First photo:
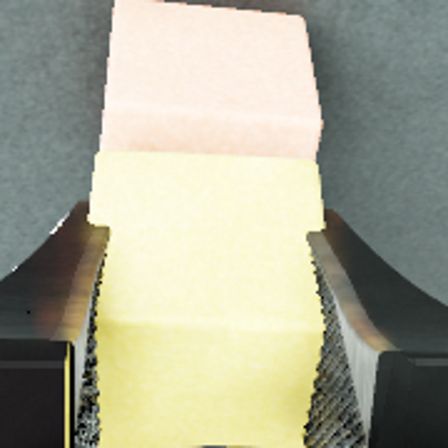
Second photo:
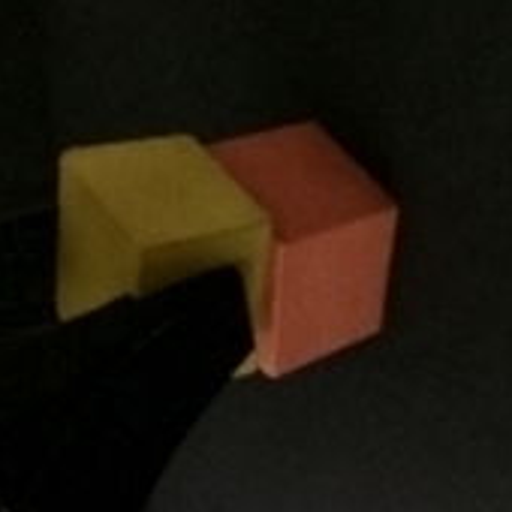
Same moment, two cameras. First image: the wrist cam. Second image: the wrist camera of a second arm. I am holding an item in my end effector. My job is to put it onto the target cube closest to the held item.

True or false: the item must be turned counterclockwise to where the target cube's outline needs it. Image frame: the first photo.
False

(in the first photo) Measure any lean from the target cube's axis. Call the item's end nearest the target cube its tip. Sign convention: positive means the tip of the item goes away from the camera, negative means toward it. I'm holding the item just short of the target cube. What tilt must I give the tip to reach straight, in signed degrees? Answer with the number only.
5.7

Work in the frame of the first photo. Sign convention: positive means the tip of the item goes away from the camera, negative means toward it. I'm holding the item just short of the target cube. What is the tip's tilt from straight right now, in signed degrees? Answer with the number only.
-5.7

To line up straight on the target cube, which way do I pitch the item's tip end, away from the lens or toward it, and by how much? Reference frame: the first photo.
Away from the lens, 5.7°

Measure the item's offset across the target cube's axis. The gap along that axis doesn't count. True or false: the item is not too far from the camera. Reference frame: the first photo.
False

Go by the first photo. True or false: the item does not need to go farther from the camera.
True

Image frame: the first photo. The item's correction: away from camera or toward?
Toward the camera.
